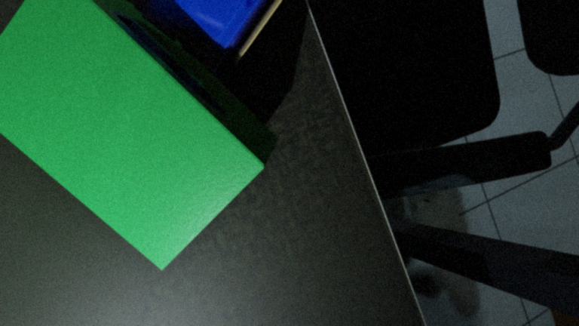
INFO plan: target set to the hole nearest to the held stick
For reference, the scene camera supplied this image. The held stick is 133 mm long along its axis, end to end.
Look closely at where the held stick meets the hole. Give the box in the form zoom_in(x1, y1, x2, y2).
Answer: zoom_in(50, 0, 270, 220)
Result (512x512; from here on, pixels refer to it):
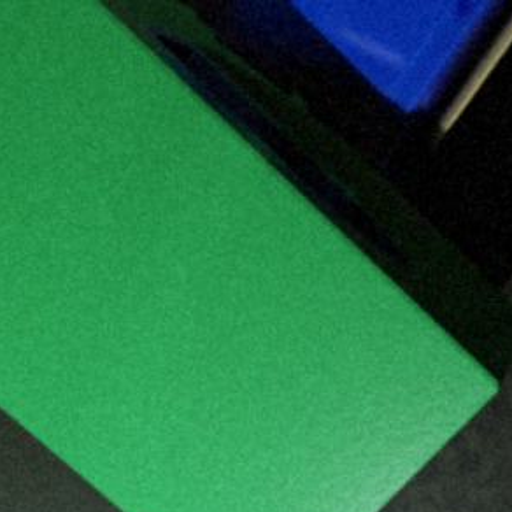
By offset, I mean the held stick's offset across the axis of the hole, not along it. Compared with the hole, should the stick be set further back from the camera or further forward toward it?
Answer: Further forward
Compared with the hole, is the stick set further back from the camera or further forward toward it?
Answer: Further back
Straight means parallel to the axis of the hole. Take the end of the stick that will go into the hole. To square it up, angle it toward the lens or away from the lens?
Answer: Away from the lens
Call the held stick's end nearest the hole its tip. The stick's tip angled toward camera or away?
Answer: toward
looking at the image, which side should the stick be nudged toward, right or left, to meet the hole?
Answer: right
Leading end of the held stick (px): [304, 108]
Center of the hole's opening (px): [292, 155]
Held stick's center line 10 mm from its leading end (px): [348, 43]
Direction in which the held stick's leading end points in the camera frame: [-0.62, 0.77, 0.16]
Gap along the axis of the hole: 3.7 mm
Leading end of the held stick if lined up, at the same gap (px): [312, 132]
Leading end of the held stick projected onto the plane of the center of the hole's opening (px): [285, 129]
